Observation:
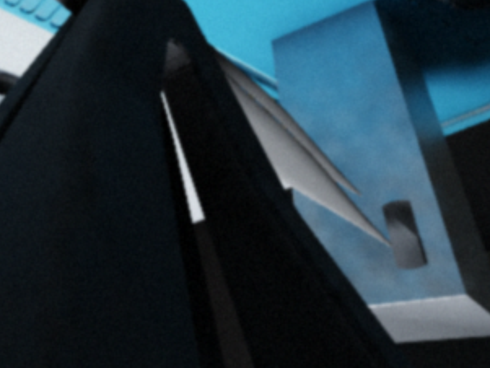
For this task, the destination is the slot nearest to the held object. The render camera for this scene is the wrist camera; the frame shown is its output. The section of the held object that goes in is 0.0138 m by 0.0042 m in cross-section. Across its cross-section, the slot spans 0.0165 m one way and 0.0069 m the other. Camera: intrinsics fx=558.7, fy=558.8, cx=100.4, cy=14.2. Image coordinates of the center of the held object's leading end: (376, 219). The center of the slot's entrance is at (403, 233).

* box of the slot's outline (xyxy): [382, 200, 426, 269]
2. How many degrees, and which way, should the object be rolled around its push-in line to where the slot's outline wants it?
18° clockwise.
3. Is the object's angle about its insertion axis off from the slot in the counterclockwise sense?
Yes.
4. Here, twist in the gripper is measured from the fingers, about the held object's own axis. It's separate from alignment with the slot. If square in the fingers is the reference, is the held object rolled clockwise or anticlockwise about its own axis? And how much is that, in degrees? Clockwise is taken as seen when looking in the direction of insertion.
anticlockwise, 15°
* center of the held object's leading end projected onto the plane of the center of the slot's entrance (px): (397, 236)
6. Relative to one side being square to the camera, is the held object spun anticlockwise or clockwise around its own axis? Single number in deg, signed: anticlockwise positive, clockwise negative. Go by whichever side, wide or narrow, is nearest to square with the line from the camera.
-21
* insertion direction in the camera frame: [0.68, 0.53, 0.51]
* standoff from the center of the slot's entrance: 12.1 mm
